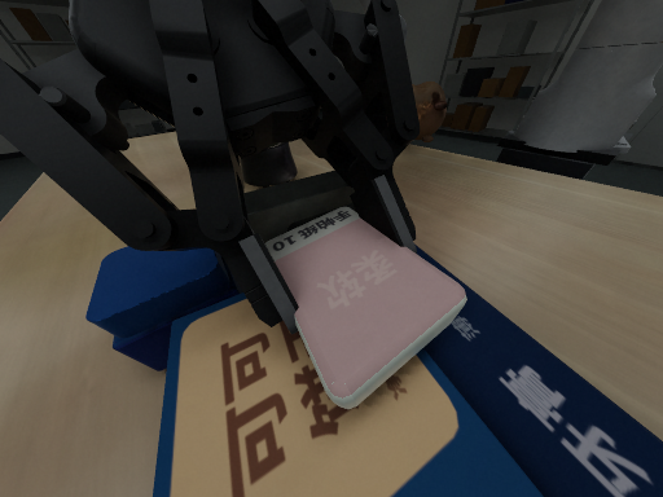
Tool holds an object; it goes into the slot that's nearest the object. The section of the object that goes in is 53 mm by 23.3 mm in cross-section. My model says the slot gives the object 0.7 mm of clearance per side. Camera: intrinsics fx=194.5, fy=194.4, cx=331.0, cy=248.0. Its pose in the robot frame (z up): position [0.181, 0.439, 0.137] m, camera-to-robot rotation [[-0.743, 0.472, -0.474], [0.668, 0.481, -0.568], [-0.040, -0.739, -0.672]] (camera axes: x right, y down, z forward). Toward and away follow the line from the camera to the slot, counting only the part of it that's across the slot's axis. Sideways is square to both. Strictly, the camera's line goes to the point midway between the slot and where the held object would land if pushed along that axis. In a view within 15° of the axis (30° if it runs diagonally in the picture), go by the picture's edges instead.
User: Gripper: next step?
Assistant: Roll the object 7° clockwise, as seen from its tail end. Move the object 12.6 mm to the right and 9.5 mm away from the viewer. Then push it straight in.
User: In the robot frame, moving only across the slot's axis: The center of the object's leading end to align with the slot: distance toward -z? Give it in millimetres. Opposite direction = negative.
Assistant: +2.3
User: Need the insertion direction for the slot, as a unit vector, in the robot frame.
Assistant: [-0.20, -0.98, 0.00]
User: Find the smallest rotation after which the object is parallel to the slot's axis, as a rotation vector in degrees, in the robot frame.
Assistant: [1, 0, 0]
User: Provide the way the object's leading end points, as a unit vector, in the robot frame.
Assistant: [-0.21, -0.98, 0.02]
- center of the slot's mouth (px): (331, 227)
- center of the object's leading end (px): (309, 235)
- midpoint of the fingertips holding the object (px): (347, 278)
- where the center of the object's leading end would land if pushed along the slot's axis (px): (307, 233)
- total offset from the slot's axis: 15.8 mm
